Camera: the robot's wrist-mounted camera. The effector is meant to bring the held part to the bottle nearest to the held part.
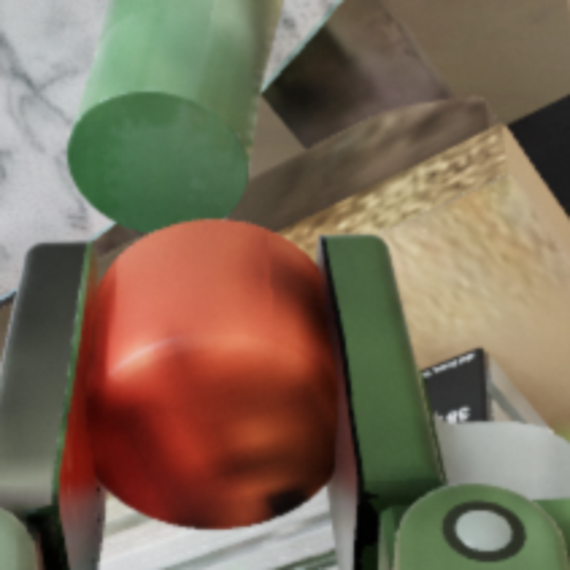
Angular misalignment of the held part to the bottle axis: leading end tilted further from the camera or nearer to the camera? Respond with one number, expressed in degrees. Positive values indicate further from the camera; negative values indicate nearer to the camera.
+8

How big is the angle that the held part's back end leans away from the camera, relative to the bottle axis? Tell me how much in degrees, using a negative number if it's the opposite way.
-8

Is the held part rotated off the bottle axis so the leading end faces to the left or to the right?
Left

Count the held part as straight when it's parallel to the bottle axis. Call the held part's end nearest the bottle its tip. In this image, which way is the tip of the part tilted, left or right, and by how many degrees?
Left, 6 degrees

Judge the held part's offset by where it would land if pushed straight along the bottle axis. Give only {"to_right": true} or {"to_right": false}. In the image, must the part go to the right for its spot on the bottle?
{"to_right": false}

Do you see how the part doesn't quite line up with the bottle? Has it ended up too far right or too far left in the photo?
It's ended up too far right.

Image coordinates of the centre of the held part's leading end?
x=214, y=319

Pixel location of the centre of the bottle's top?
x=157, y=167

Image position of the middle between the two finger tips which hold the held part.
x=212, y=314

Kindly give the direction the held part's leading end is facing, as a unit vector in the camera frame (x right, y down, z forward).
[-0.05, -0.62, 0.78]

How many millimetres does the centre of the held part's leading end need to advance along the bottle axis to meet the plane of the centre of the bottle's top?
23 mm

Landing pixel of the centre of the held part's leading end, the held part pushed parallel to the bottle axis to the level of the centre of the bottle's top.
x=236, y=176

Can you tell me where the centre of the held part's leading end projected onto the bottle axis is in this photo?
x=124, y=309

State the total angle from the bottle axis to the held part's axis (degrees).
10
